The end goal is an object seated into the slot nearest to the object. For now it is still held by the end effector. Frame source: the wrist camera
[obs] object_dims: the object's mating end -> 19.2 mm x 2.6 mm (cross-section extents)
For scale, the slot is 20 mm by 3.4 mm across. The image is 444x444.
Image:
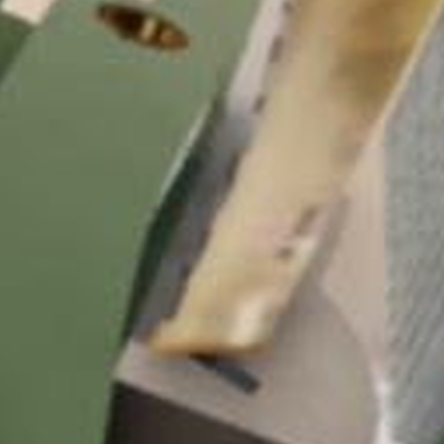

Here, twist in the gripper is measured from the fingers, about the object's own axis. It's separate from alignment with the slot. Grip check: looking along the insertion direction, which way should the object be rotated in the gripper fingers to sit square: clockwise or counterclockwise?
Clockwise

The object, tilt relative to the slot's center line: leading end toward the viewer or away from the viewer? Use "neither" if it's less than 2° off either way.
Toward

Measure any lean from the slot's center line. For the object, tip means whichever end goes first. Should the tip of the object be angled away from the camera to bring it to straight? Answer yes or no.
yes

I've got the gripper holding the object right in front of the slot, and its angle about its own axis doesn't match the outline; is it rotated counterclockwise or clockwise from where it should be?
It's rotated 40.8° counterclockwise from where it should be.

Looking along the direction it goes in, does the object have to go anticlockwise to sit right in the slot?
No
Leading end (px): (200, 349)
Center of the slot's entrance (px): (201, 353)
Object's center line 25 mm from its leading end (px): (260, 221)
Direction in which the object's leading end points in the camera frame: [-0.38, 0.85, 0.36]
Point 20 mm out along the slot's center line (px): (246, 261)
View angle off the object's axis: 50.5°

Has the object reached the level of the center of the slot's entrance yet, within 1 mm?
Yes
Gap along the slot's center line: 1 mm
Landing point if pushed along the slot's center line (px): (199, 352)
